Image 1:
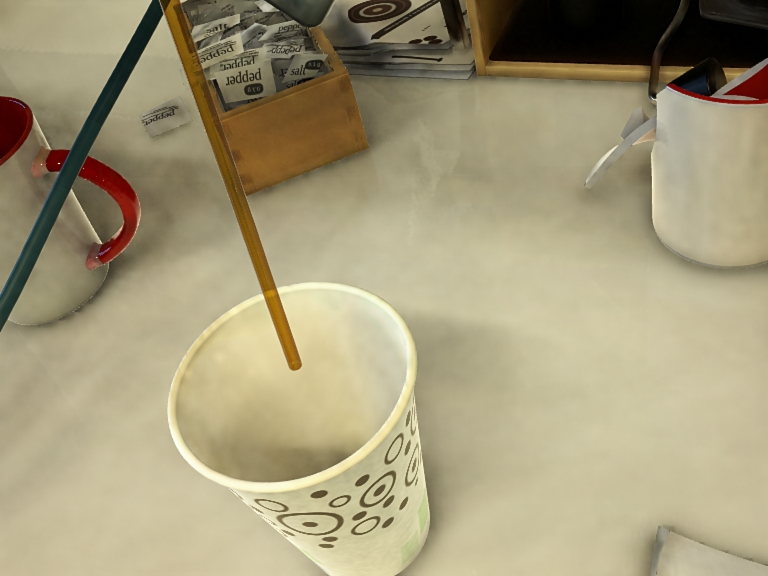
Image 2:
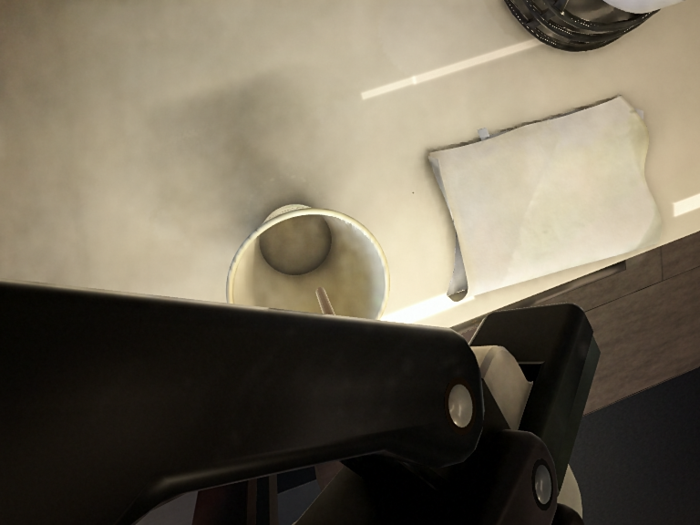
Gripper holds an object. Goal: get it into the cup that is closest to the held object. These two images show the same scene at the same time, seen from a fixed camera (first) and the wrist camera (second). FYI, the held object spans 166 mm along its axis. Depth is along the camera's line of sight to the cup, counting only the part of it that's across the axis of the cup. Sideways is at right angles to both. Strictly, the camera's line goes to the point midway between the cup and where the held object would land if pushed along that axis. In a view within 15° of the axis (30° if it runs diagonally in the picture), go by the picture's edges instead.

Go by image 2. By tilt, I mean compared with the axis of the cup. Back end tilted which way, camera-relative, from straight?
Toward the camera.

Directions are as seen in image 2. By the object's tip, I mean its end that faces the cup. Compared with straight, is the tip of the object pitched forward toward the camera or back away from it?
The tip is pitched back away from the camera.

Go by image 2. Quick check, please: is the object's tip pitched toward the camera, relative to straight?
No

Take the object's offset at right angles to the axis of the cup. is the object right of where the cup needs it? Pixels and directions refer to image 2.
yes
